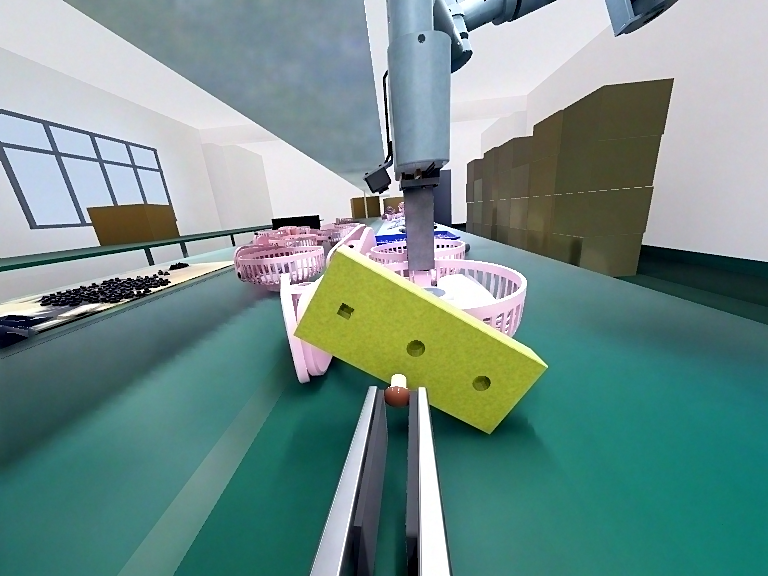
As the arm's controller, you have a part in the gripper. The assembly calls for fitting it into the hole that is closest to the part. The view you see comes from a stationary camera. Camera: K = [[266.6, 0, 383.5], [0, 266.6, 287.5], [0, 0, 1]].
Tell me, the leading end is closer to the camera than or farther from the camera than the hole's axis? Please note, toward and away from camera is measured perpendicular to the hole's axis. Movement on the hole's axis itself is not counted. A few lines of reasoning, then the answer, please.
Leading end at [398, 379], hole at [415, 348]
Gap along the axis ≈ 23.5 mm
Pushed straight in, it lands at [397, 352]
Its miss has a component of 2.6 px farther from the camera
Scale that way ≈ 1.65 px/mm
Offset = 2.6 / 1.65 = 1.6 mm
Answer: Farther

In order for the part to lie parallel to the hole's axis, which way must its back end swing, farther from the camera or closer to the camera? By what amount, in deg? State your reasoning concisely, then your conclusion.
If it were straight, the part would be seen about 35° from end-on
It's seen about 49° from end-on
Its back end leans 49 - 35 = 14° farther from the camera, so its leading end points closer to the camera
Answer: 14° closer
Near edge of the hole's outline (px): [415, 340]
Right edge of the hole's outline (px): [425, 347]
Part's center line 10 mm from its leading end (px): [397, 397]
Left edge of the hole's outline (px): [406, 349]
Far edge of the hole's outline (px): [416, 357]
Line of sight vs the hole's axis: 30°
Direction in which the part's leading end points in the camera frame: [0.10, -0.50, 0.86]
